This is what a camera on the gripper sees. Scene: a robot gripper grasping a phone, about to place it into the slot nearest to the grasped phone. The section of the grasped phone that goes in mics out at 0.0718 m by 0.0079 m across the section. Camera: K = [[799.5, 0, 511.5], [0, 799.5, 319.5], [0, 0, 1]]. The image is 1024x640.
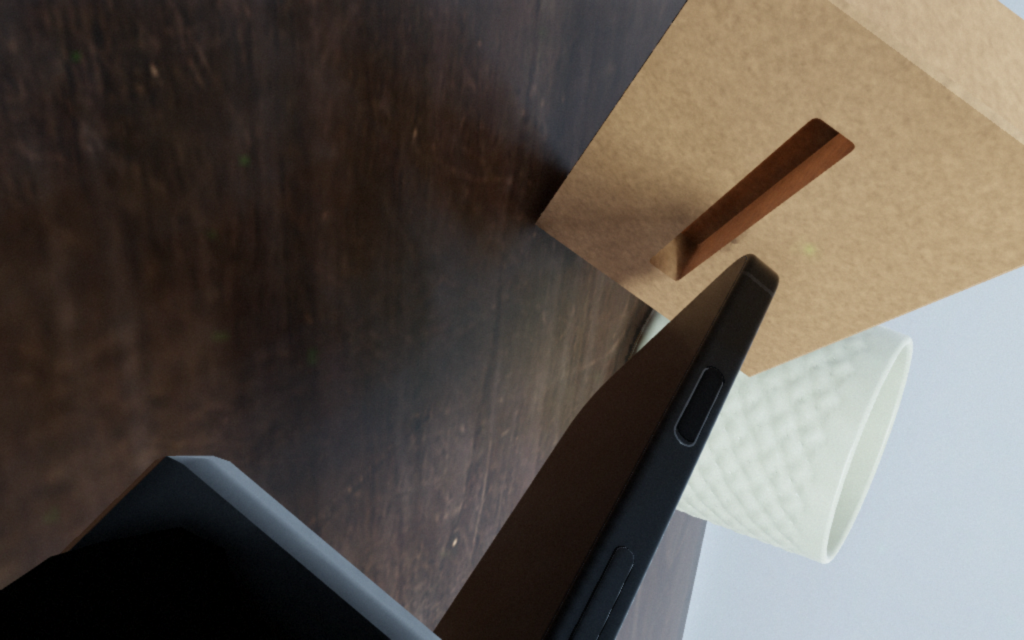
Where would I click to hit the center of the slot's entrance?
[732, 215]
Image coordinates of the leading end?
[675, 338]
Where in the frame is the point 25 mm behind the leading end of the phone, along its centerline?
[637, 403]
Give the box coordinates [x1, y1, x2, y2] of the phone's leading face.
[598, 252, 770, 406]
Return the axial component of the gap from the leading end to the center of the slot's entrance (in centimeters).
1.99
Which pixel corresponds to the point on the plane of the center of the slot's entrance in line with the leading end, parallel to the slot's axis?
[712, 274]
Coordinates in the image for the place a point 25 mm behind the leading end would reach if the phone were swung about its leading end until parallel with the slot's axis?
[624, 425]
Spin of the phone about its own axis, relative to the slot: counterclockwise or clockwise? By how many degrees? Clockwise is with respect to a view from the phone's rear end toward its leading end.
0°
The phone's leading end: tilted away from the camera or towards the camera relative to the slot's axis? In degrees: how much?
24° away
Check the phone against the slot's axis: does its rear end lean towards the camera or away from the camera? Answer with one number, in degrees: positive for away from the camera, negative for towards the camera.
-24
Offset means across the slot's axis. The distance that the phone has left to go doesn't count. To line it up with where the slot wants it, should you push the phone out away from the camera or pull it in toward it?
Pull in
